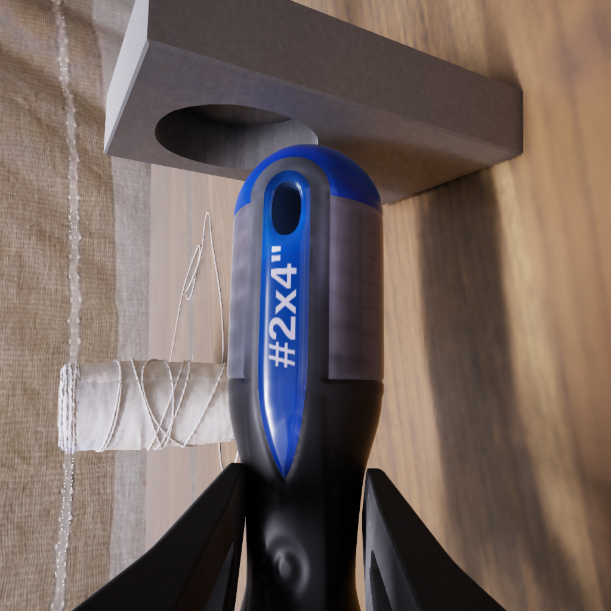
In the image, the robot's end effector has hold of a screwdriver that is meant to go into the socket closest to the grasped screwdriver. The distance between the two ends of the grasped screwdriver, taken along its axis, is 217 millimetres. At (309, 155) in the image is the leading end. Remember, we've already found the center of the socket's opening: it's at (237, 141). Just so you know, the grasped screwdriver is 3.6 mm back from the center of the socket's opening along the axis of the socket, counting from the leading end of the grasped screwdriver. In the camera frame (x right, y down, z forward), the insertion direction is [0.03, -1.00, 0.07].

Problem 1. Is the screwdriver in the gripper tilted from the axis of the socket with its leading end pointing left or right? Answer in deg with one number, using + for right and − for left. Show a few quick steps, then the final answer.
Leading end at (309, 155)
50 mm back along its center line: (304, 369)
If it were straight, that would be at (302, 369)
The difference has a component of 0.1 px right
At about 4.47 px/mm, that's 0.1 / 4.47 = 0.0 mm
Its rear end leans asin(0.0 / 50) = 0° that way
Answer: 0

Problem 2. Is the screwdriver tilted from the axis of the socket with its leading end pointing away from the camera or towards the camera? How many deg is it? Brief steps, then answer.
If it were straight, the screwdriver would be seen about 69° from end-on
It's seen about 63° from end-on
Its rear end leans 69 - 63 = 6° towards the camera, so its leading end points away from the camera
Answer: Away, 6°

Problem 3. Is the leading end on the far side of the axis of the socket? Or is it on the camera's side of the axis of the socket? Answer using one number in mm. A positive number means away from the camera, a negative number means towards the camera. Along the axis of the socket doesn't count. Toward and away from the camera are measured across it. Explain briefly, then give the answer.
Leading end at (309, 155), socket at (237, 141)
Gap along the axis ≈ 3.6 mm
Pushed straight in, it lands at (309, 140)
Its miss has a component of 5.3 px towards the camera
Scale that way ≈ 1.67 px/mm
Offset = 5.3 / 1.67 = 3.2 mm
Answer: -3.2

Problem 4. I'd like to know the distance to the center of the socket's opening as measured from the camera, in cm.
12.6 cm

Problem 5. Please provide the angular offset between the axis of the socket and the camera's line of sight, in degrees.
68°

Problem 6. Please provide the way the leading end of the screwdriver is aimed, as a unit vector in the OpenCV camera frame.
[0.02, -0.98, 0.17]

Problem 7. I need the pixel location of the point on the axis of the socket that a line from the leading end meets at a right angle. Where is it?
(236, 156)
